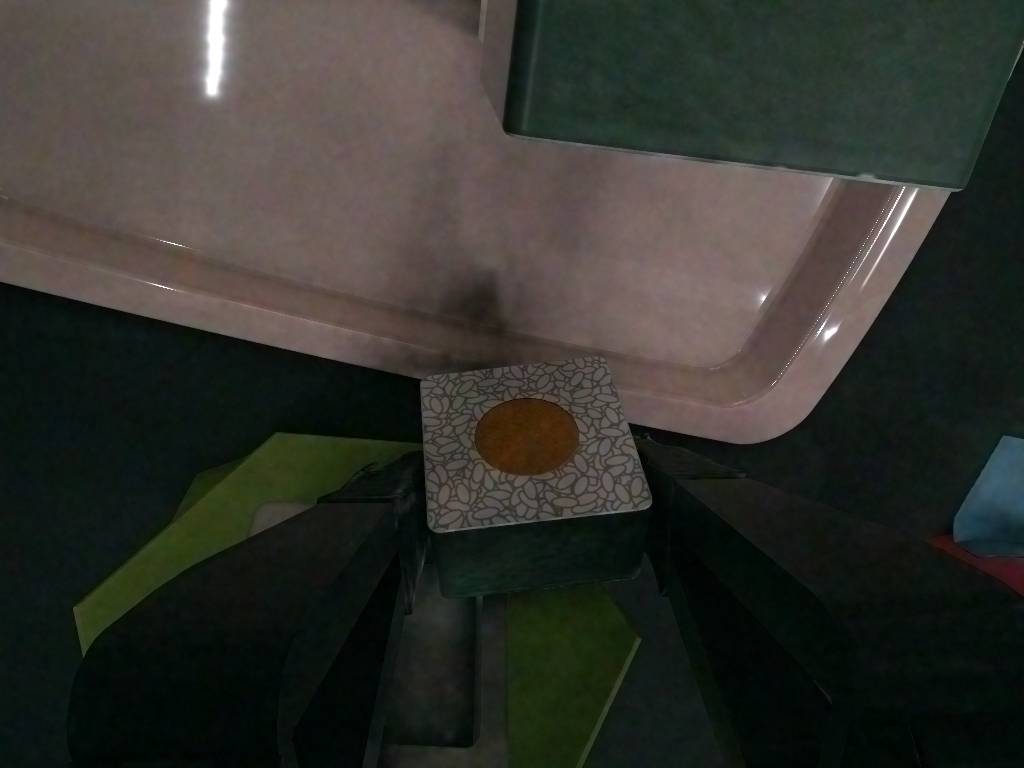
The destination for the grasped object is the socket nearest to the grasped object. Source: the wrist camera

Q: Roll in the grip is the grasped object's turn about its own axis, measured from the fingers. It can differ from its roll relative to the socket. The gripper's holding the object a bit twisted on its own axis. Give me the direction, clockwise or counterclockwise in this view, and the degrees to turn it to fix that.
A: Clockwise, 5°
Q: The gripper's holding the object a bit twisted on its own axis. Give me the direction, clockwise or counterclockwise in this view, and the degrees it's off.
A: Counterclockwise, 5°
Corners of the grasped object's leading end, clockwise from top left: [429, 446], [599, 426], [643, 577], [440, 604]
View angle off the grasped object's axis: 37°
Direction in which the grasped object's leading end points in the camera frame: [0.03, 0.72, 0.70]
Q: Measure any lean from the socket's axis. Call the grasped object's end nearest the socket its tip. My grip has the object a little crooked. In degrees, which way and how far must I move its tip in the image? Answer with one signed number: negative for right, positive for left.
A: 10°
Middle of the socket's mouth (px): [368, 622]
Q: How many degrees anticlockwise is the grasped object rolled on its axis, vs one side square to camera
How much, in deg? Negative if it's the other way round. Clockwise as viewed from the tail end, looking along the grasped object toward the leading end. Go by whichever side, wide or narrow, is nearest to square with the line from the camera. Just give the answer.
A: 7
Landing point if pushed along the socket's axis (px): [521, 530]
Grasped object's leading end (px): [527, 506]
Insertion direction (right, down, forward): [-0.14, 0.71, 0.69]
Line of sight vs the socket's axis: 28°
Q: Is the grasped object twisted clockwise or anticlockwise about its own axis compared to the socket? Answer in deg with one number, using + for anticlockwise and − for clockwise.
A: 7
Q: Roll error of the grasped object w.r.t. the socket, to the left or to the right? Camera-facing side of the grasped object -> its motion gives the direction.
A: Right
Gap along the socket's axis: 0.82 cm
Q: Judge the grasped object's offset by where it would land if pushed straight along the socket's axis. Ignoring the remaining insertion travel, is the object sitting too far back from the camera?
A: Yes.
